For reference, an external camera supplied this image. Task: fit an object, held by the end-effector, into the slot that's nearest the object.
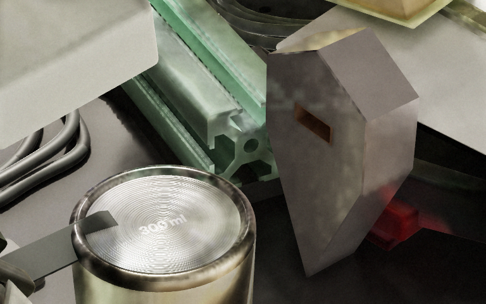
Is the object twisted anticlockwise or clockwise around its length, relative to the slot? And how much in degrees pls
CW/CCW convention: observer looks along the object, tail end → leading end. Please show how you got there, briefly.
Across its leading end, its midline runs from (106, 209) to (125, 235)
Matched to the slot, that would run from (106, 213) to (126, 230)
So it's rolled about 23° clockwise
Final answer: clockwise, 23°

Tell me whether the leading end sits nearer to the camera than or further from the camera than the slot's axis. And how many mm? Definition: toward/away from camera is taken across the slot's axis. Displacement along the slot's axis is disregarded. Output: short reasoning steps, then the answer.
Leading end at (116, 222), slot at (313, 123)
Gap along the axis ≈ 83.6 mm
Pushed straight in, it lands at (308, 130)
Its miss has a component of 7.3 px further from the camera
Scale that way ≈ 1.54 px/mm
Offset = 7.3 / 1.54 = 4.7 mm
Final answer: further, 4.7 mm

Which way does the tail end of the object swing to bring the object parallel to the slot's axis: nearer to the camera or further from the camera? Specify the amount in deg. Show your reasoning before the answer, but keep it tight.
Leading end at (116, 222)
30 mm back along its center line: (39, 261)
If it were straight, that would be at (38, 259)
The difference has a component of 0.6 px further from the camera
At about 1.16 px/mm, that's 0.6 / 1.16 = 0.5 mm
Its tail end leans asin(0.5 / 30) = 1° that way, so its leading end points nearer to the camera
Final answer: nearer, 1°

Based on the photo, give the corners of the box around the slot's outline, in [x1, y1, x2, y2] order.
[296, 104, 330, 143]

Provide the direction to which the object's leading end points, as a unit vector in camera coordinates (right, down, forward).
[0.78, -0.39, 0.49]
